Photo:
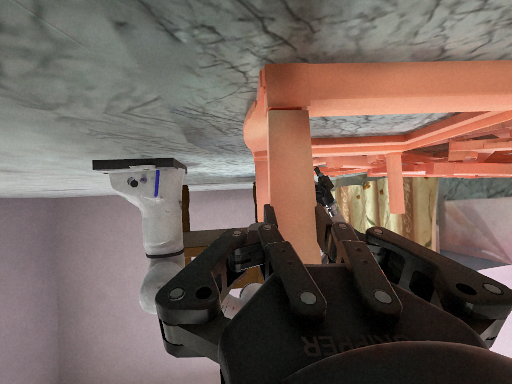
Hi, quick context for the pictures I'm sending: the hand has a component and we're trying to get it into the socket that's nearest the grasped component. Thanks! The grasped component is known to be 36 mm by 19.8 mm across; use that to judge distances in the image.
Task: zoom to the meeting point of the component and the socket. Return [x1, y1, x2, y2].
[150, 40, 390, 280]
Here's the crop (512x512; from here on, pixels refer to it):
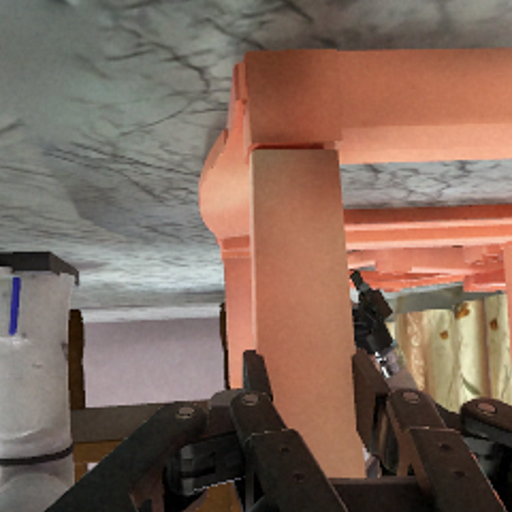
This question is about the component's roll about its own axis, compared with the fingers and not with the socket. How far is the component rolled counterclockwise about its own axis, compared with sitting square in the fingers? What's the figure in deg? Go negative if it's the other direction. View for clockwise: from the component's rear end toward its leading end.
+1
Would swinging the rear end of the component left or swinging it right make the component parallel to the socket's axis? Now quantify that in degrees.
0 degrees
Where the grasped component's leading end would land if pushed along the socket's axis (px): (290, 146)
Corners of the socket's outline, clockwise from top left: (253, 145), (339, 142), (326, 161), (248, 163)
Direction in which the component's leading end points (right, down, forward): [-0.01, -0.97, 0.26]
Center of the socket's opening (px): (291, 153)
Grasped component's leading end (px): (291, 164)
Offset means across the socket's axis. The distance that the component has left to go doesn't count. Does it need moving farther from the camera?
Yes.
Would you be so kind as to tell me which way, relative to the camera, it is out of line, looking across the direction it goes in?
Toward the camera
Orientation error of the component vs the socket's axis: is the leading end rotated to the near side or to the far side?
Far side
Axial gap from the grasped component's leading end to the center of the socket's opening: 7.9 mm
